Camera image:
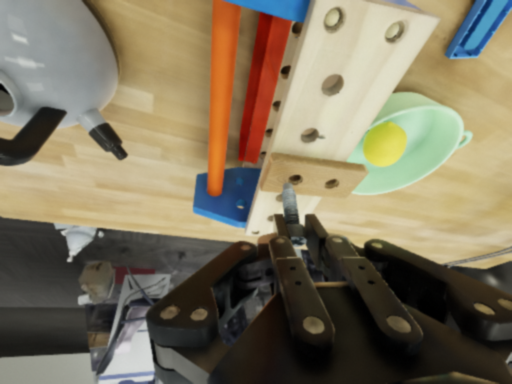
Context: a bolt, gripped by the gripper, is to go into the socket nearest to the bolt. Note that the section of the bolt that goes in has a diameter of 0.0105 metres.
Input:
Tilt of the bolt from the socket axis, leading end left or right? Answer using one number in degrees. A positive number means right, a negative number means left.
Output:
+3
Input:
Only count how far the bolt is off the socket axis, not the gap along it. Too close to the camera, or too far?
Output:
Too close.
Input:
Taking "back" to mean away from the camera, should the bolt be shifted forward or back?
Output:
back
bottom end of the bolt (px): (287, 185)
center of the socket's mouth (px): (295, 180)
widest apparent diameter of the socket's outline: 15 px
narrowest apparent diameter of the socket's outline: 9 px
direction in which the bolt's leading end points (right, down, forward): [-0.01, -0.79, 0.62]
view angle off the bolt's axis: 51 deg
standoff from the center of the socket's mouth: 7.6 mm
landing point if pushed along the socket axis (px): (286, 178)
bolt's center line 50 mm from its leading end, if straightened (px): (298, 239)
